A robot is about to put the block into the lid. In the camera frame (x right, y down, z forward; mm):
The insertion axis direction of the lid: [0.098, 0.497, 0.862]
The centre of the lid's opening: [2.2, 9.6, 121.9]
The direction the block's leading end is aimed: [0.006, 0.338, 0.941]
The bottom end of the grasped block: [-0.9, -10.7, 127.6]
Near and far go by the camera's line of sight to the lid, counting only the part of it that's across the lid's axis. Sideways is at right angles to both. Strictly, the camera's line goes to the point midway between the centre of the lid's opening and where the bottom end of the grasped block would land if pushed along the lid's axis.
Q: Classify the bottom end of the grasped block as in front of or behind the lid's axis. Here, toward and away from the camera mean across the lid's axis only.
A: behind

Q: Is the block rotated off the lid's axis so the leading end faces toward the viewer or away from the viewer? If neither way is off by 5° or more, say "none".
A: away

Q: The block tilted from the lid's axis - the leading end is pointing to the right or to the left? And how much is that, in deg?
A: left, 4°
